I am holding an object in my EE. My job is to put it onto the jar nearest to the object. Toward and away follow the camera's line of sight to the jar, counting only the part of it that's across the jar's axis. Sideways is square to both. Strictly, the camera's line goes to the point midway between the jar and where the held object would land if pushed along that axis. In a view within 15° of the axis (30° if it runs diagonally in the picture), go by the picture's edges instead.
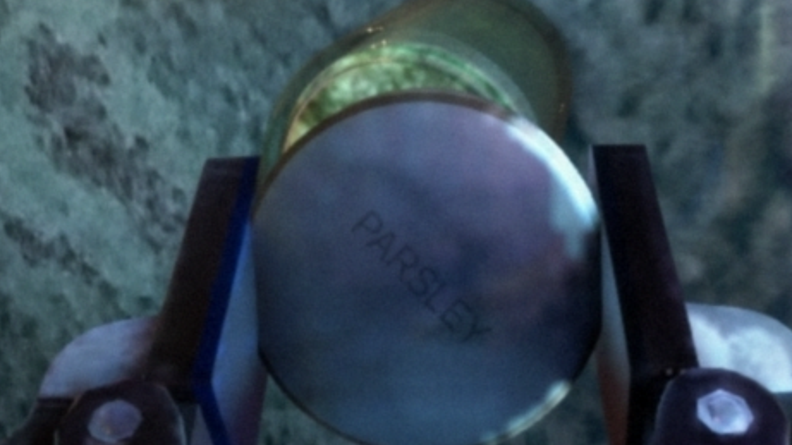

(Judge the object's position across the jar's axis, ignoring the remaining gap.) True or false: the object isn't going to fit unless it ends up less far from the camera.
True
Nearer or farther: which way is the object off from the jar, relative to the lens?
Farther
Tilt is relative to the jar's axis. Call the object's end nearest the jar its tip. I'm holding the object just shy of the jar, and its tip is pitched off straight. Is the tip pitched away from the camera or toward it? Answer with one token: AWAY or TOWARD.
AWAY
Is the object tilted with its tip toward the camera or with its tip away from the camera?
It's tilted 12° with its tip away from the camera.
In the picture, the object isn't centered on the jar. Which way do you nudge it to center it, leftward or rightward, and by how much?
Leftward, 8.9 mm
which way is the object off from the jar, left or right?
right
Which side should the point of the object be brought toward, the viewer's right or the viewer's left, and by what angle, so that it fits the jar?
The viewer's right, 2°
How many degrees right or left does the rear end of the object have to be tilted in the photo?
2° left.
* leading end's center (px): (426, 258)
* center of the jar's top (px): (393, 187)
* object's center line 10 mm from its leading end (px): (423, 274)
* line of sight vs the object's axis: 11°
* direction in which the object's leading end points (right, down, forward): [0.05, -0.11, 0.99]
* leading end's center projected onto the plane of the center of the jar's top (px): (442, 227)
